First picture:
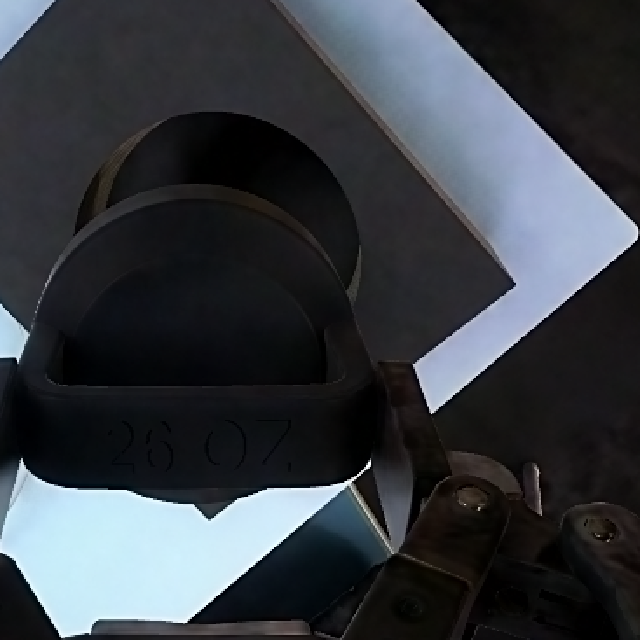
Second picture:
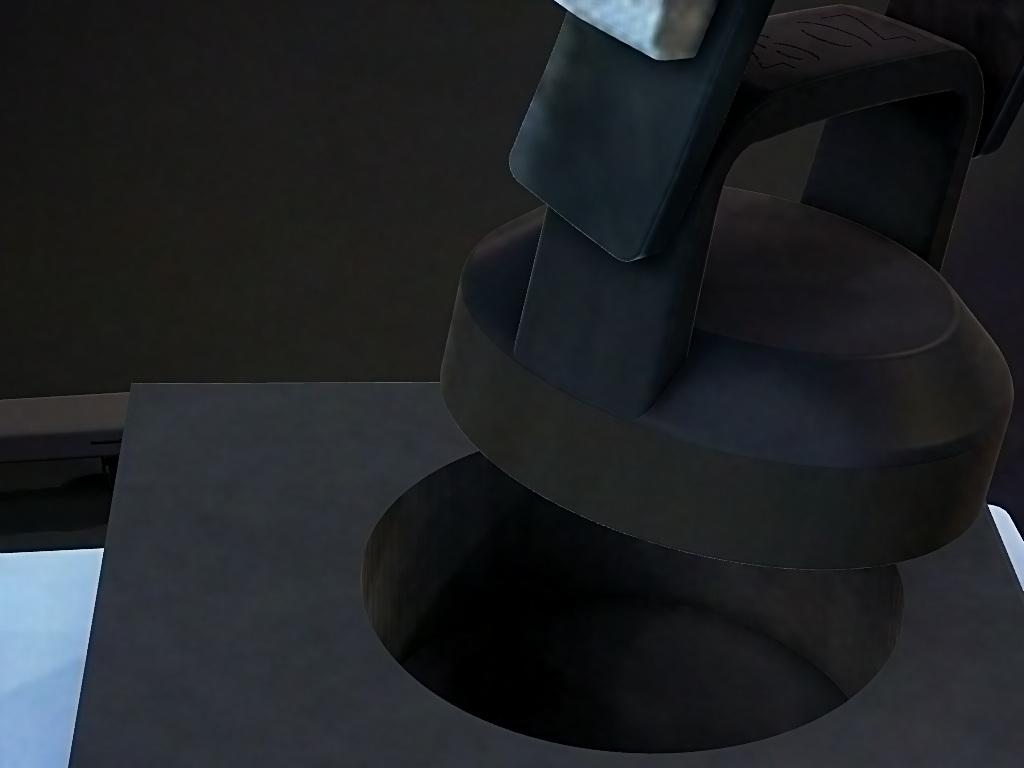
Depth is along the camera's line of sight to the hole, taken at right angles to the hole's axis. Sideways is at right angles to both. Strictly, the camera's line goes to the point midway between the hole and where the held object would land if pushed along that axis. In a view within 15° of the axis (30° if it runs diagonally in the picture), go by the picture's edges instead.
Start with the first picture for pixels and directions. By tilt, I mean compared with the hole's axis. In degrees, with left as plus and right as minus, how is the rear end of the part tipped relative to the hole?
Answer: -10.3°

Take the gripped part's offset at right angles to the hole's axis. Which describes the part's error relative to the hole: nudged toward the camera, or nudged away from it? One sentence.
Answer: It's nudged away from the camera.

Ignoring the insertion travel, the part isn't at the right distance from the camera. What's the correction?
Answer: Bring it closer to the camera.
